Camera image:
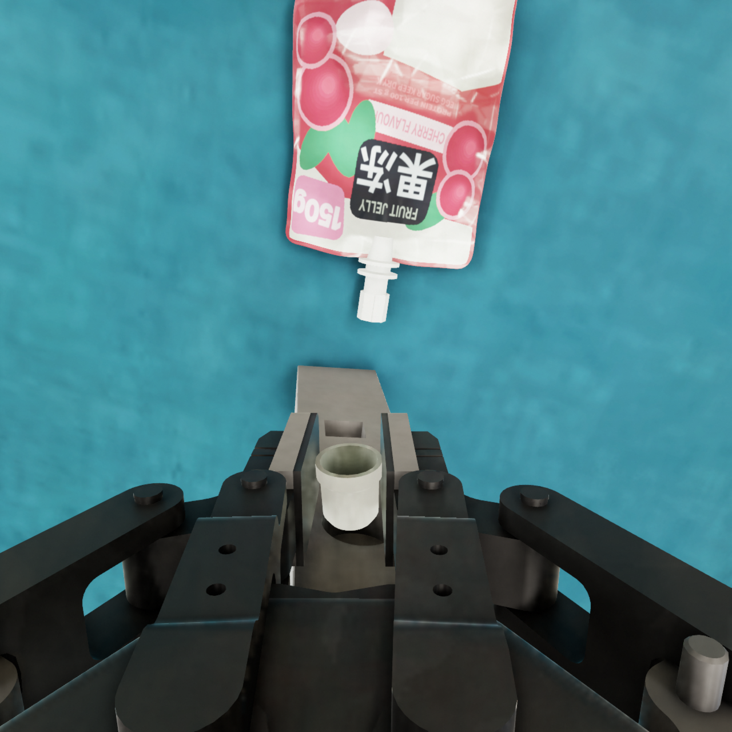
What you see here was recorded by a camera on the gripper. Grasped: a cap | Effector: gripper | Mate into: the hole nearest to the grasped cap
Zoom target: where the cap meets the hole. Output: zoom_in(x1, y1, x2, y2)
zoom_in(220, 400, 420, 600)
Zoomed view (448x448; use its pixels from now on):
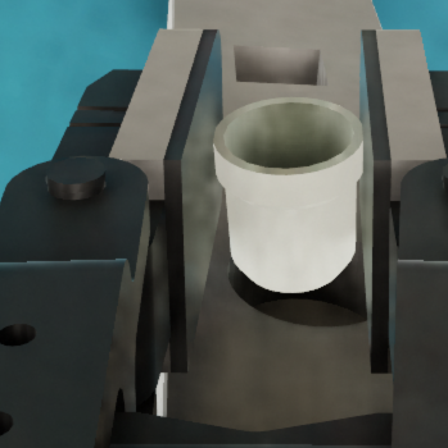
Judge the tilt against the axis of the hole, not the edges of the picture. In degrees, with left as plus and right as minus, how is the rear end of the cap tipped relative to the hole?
+6°
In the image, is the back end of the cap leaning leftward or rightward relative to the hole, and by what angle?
Leftward, 6°
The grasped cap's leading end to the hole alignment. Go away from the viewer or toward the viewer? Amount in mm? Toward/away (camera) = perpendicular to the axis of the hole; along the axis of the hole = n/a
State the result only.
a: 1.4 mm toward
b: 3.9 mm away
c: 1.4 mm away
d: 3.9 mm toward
b
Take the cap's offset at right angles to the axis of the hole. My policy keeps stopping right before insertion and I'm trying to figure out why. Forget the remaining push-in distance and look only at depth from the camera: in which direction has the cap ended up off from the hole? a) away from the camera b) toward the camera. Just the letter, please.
b
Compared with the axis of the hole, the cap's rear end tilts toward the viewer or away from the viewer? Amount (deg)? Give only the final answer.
Toward, 4 degrees
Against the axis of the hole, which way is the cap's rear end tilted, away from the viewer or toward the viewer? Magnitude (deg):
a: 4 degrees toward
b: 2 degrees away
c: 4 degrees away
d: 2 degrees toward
a
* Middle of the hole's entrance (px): [314, 275]
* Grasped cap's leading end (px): [293, 260]
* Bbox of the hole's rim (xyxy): [227, 229, 399, 326]
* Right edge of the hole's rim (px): [402, 284]
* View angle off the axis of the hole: 58 degrees
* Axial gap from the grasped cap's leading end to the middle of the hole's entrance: 4.0 mm
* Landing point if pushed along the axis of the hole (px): [290, 291]
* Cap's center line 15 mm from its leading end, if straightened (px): [305, 143]
